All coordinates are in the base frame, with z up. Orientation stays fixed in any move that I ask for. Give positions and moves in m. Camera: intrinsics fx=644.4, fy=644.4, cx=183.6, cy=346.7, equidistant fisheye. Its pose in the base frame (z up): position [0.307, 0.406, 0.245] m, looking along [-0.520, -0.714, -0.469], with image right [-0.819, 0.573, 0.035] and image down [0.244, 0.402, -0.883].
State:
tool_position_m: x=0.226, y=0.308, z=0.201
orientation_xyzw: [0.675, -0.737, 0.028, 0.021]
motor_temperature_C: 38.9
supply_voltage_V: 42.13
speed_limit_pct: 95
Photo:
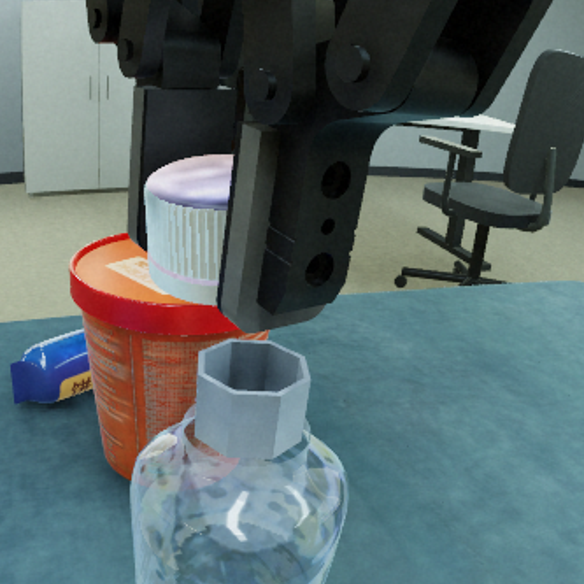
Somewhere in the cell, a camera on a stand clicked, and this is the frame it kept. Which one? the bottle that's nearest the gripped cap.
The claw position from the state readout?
x=0.226, y=0.308, z=0.201
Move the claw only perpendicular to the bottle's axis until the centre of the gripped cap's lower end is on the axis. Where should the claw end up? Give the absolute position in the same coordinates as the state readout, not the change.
x=0.220, y=0.313, z=0.201
